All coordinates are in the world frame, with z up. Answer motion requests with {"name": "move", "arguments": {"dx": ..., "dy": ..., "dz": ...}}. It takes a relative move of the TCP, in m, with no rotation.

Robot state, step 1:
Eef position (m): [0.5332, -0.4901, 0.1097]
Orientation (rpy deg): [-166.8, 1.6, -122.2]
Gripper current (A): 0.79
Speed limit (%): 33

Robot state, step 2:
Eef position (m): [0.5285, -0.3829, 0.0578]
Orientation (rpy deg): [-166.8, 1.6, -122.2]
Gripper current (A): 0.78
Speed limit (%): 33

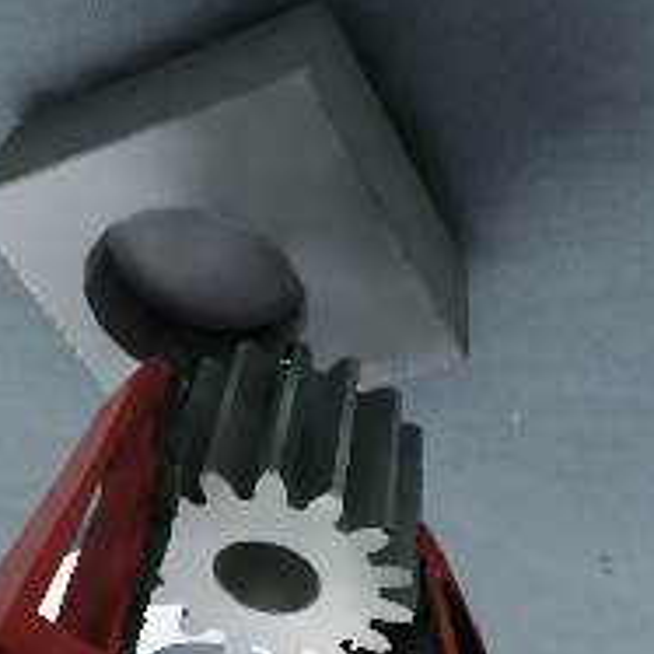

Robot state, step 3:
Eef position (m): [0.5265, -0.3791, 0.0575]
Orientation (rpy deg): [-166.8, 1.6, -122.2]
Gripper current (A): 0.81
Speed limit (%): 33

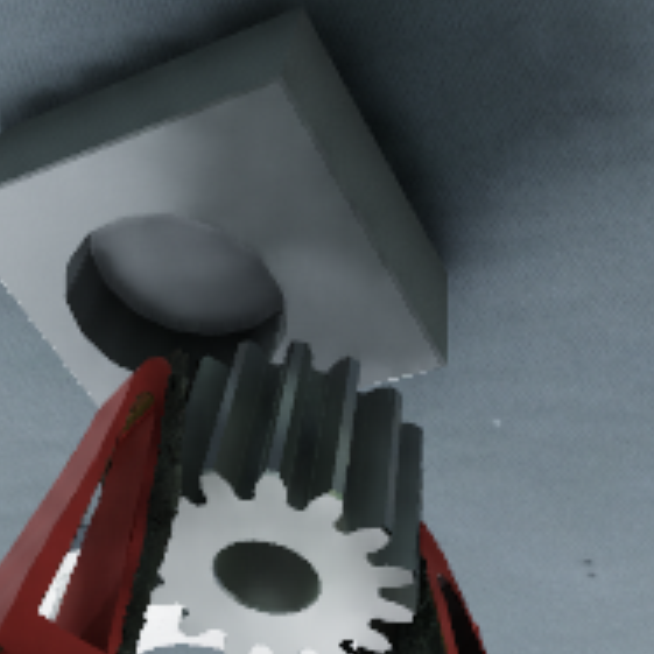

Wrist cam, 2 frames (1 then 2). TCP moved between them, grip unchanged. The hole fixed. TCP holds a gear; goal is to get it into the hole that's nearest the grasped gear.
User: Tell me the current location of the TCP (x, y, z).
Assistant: [0.5265, -0.3791, 0.0575]
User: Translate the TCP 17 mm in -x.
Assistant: {"name": "move", "arguments": {"dx": -0.0170, "dy": 0.0000, "dz": 0.0000}}
